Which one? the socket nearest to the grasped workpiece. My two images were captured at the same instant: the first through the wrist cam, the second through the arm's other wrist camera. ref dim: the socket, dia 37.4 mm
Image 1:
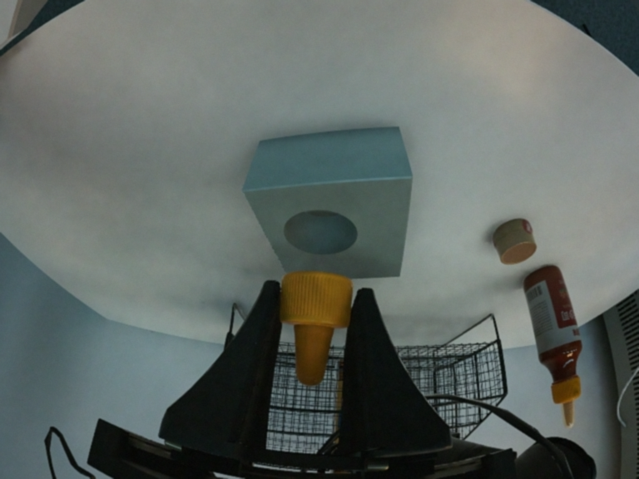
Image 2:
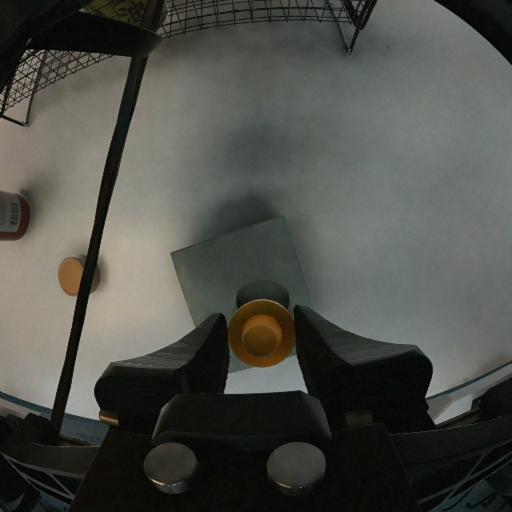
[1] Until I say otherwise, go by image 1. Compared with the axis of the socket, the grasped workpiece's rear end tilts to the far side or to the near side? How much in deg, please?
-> Far side, 13°
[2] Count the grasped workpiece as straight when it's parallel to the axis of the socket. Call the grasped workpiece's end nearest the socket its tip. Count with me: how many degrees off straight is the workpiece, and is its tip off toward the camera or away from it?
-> 13 degrees, toward the camera.
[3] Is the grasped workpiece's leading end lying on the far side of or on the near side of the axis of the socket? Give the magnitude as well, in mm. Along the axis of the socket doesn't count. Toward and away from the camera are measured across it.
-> Near side, 3 mm
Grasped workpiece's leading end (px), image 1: [317, 280]
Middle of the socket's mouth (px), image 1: [320, 234]
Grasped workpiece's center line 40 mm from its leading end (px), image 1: [310, 372]
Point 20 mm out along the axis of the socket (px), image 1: [317, 269]
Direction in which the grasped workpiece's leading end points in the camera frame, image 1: [0.07, -0.92, 0.37]
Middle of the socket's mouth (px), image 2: [262, 310]
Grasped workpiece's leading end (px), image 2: [262, 330]
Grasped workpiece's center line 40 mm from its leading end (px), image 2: [260, 341]
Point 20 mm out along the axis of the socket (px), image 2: [262, 319]
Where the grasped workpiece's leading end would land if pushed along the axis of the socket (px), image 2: [262, 315]
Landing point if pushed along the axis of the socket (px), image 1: [321, 230]
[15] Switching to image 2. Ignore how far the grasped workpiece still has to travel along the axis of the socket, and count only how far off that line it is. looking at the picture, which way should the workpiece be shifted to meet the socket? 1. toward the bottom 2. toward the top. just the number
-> 2
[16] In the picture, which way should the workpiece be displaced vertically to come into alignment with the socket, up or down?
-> Up
